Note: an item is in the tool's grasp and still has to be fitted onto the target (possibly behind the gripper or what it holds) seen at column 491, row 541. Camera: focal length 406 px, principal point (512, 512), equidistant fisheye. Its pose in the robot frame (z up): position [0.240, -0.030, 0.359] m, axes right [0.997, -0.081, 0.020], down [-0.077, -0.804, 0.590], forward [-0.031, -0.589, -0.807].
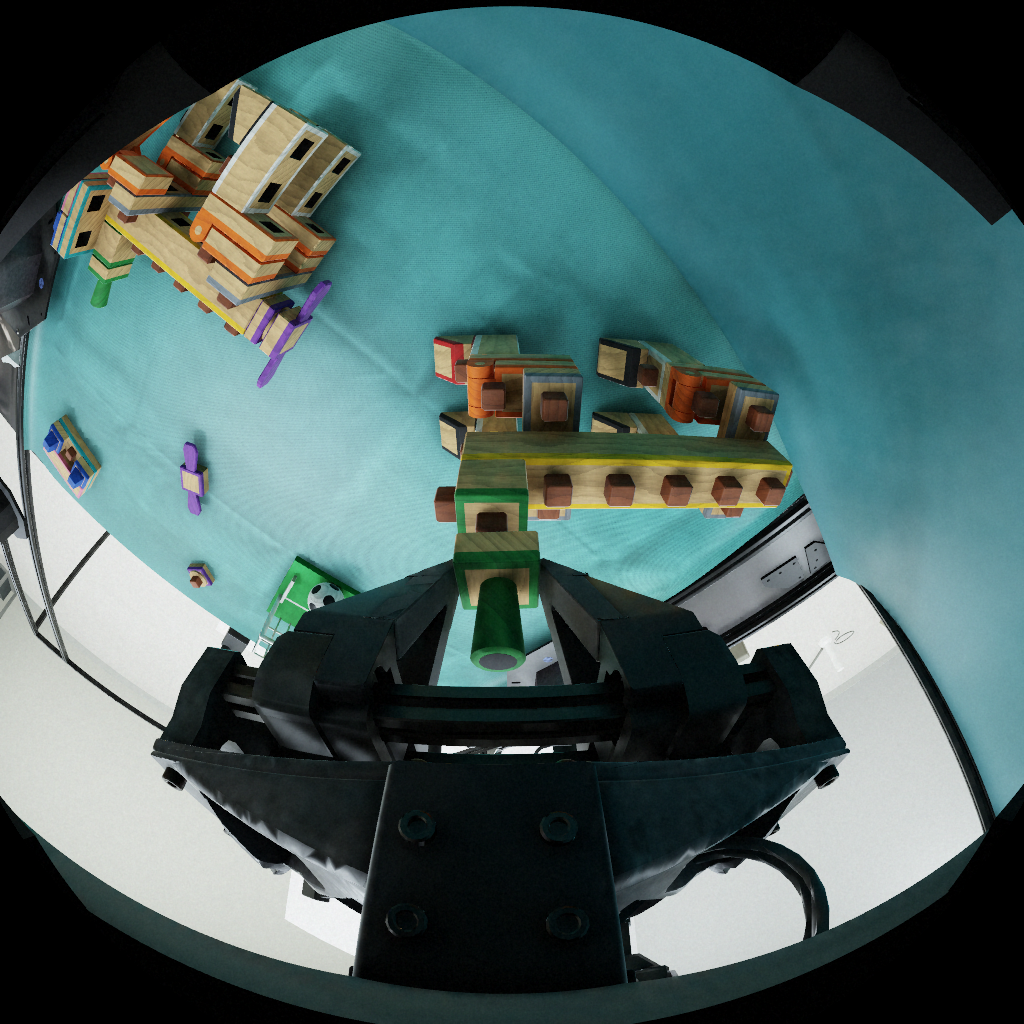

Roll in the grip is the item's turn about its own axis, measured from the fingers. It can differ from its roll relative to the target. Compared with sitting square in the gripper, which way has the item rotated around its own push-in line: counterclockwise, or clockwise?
It has rotated counterclockwise, by 2 degrees.
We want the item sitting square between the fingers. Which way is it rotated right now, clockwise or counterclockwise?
Right now it's rotated counterclockwise, by 2°.
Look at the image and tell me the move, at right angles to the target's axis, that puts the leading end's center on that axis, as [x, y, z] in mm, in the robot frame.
[-2.7, 2.4, 0.0]
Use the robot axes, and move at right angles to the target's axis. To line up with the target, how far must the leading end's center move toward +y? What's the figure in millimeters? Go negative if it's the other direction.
2.4
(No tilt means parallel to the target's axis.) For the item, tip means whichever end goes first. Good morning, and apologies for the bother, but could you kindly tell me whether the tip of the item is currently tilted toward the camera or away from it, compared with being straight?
Toward
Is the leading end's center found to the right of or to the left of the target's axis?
right
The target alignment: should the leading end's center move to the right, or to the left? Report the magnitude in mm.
3.0 mm left
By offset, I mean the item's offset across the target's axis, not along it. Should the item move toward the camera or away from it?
toward
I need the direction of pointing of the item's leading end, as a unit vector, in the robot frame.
[0.01, 0.12, -0.99]
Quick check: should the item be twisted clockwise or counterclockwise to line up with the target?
clockwise
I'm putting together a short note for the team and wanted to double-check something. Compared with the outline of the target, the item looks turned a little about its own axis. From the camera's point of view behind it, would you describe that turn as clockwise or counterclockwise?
Counterclockwise
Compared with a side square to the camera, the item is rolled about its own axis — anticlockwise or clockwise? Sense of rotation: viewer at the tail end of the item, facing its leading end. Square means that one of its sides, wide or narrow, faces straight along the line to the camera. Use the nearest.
anticlockwise
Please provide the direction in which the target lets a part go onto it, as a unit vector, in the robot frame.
[0.00, 0.00, -1.00]
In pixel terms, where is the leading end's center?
(498, 556)
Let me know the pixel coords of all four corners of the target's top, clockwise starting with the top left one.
(475, 529), (506, 529), (506, 552), (477, 552)
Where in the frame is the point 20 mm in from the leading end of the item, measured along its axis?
(498, 597)
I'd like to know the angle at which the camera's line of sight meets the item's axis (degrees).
49
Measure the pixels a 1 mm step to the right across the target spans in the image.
2.4
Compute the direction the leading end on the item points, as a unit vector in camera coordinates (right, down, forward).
[-0.02, -0.68, 0.73]
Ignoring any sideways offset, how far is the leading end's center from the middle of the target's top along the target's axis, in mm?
7.6 mm
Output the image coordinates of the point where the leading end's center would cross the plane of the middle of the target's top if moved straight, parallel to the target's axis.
(498, 544)
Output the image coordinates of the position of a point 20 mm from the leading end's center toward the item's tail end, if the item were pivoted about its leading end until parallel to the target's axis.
(498, 593)
